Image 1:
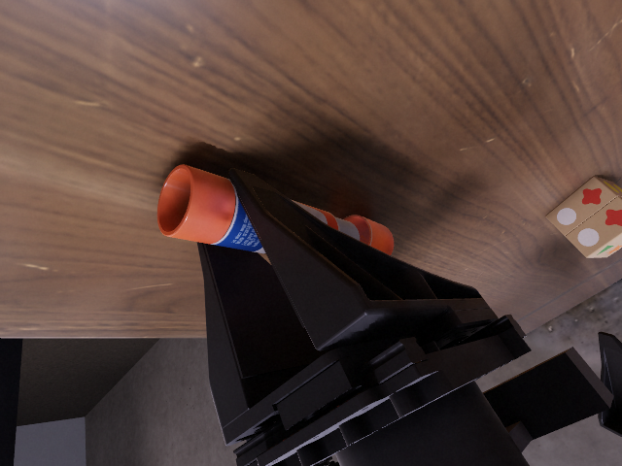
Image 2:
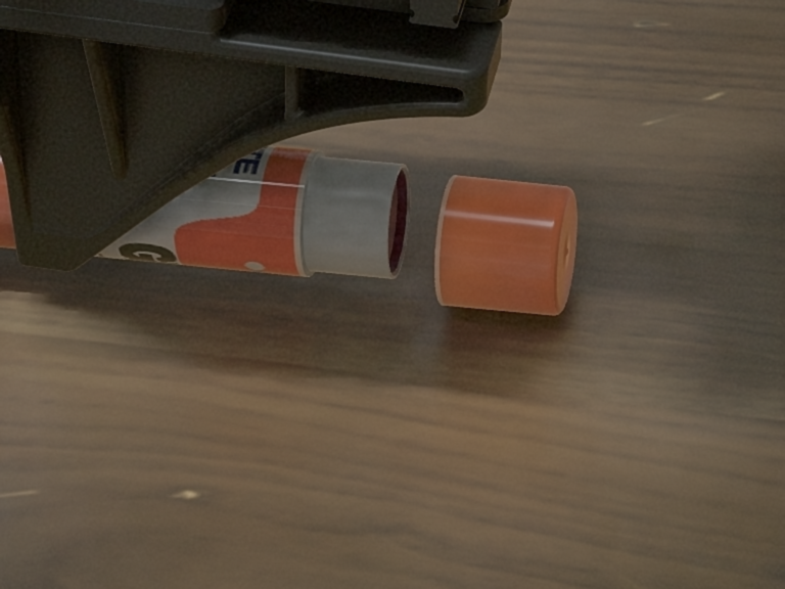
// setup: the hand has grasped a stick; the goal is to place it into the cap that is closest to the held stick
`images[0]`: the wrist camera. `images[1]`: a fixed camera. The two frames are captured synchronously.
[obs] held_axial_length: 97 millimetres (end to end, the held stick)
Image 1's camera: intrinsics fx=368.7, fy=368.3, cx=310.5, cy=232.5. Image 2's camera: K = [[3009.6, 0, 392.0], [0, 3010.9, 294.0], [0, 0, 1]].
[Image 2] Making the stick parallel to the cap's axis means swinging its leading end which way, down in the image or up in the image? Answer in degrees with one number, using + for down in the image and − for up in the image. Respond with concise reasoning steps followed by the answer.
Leading end at (399, 221)
30 mm back along its center line: (259, 208)
If it were straight, that would be at (260, 208)
The difference has a component of 0.3 px down in the image
At about 4.76 px/mm, that's 0.3 / 4.76 = 0.1 mm
Its tail end leans asin(0.1 / 30) = 0° that way
Answer: 0
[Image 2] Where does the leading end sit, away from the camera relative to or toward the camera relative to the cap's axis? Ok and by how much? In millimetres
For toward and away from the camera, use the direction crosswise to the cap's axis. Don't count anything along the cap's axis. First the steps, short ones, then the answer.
Image 2: leading end at (399, 221), cap at (447, 240)
Image 1: leading end at (341, 242), cap at (351, 238)
Let g be the gap along the axis, d the offset away from image 2's camera, and s the offset downward in image 2
s ≈ -2.9 mm
In image 2 it looks 10.4 mm out along the axis: 0.98 g - 0.19 d = 10.4
In image 1 it looks 3.9 mm across the axis (down is positive): -1.0 d - 0.01 s = 3.9
Solving: g = 9.9 mm, d = -3.9 mm
Answer: toward, 3.9 mm
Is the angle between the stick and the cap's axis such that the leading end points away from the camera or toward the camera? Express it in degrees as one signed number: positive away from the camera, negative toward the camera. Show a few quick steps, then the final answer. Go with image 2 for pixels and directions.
Leading end at (399, 221)
30 mm back along its center line: (259, 208)
If it were straight, that would be at (260, 208)
The difference has a component of 0.9 px toward the camera
At about 1.18 px/mm, that's 0.9 / 1.18 = 0.8 mm
Its tail end leans asin(0.8 / 30) = 2° that way, so its leading end points away from the camera
Answer: 2
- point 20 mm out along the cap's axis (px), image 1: (328, 230)
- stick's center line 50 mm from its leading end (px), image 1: (272, 224)
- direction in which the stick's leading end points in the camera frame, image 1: [0.68, 0.18, 0.71]
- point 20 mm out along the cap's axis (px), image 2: (354, 231)
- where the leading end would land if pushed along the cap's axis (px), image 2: (445, 226)
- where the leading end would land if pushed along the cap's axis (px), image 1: (352, 245)
